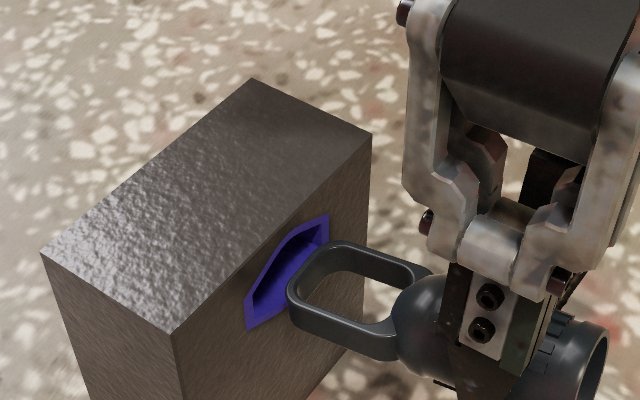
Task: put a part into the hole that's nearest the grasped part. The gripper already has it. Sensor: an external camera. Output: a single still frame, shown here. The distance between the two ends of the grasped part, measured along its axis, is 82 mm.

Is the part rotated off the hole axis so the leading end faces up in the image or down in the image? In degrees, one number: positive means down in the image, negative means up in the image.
+8
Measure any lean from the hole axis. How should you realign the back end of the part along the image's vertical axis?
Tilt it down
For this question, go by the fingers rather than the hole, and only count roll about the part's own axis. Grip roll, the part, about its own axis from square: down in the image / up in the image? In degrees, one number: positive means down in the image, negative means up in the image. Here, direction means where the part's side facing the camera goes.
+4
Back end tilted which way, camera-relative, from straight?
Toward the camera.
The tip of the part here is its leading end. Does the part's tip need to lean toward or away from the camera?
It needs to lean toward the camera.
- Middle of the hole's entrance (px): [288, 270]
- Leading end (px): [303, 276]
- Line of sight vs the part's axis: 62°
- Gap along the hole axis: 4.8 mm
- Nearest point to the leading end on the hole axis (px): [302, 278]
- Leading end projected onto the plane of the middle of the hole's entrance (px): [290, 268]
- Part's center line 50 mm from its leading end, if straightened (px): [459, 364]
